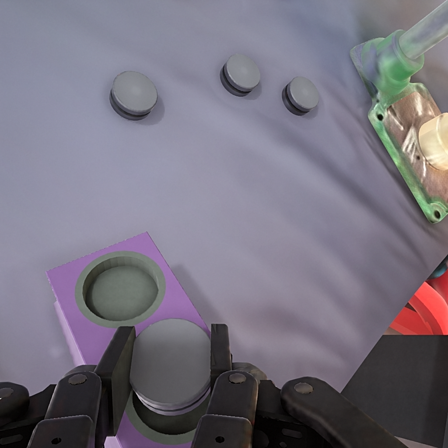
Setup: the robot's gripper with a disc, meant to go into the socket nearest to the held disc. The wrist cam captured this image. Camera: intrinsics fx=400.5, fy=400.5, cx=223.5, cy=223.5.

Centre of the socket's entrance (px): (175, 387)
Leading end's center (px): (174, 372)
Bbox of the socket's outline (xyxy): [131, 345, 218, 434]
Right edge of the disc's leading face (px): (215, 372)
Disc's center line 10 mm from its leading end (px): (172, 363)
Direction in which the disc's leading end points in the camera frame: [-0.02, 0.63, 0.78]
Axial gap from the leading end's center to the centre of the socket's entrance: 14 mm
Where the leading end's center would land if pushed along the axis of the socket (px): (173, 383)
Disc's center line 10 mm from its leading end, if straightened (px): (175, 363)
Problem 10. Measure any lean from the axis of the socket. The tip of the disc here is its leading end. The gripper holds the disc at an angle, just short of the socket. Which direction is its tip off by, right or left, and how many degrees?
Right, 6 degrees
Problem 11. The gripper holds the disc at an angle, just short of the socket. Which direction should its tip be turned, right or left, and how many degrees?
Left, 6 degrees
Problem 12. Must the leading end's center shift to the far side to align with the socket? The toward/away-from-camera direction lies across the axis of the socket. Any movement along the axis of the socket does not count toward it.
No
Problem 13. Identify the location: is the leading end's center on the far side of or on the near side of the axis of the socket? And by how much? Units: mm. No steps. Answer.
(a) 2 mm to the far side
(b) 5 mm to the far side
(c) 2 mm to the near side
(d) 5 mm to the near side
a
